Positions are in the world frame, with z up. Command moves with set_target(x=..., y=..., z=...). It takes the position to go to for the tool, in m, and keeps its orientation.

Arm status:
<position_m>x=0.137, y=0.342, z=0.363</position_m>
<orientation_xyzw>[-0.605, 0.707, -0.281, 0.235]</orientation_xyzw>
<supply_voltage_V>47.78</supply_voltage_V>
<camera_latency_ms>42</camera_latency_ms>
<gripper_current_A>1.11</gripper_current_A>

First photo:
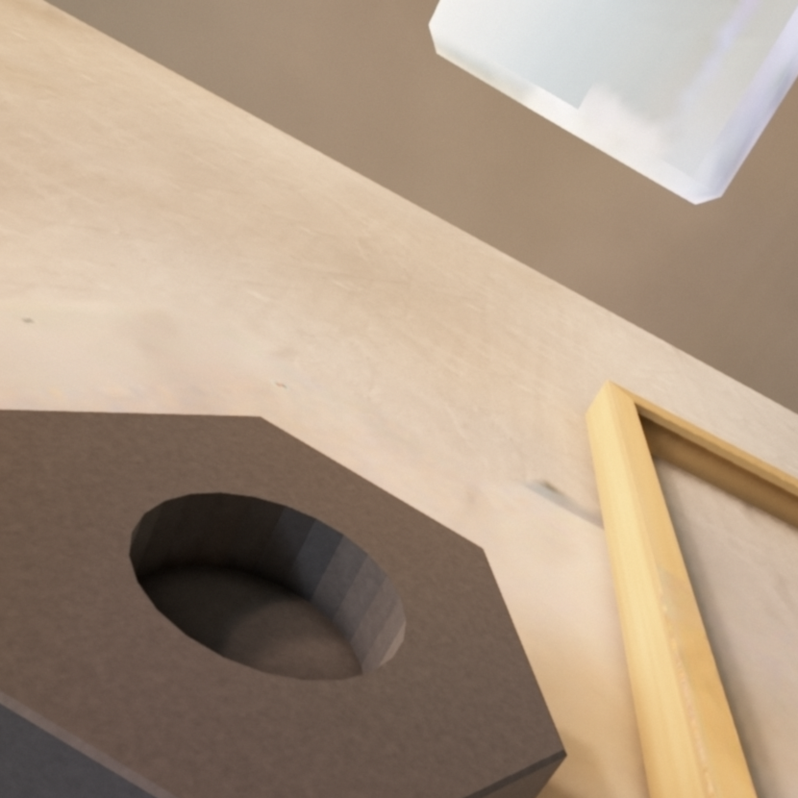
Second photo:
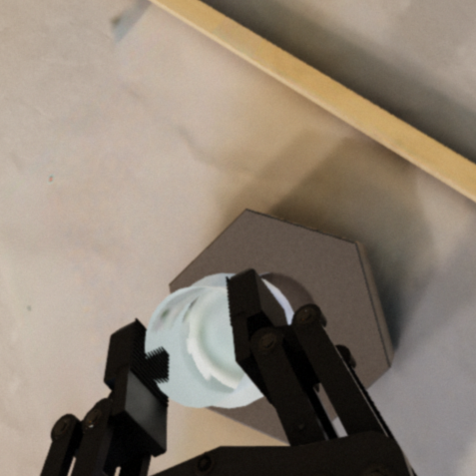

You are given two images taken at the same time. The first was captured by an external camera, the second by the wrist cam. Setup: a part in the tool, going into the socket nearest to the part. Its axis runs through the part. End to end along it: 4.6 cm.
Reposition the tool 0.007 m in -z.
set_target(x=0.137, y=0.342, z=0.356)
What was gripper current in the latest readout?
1.11 A
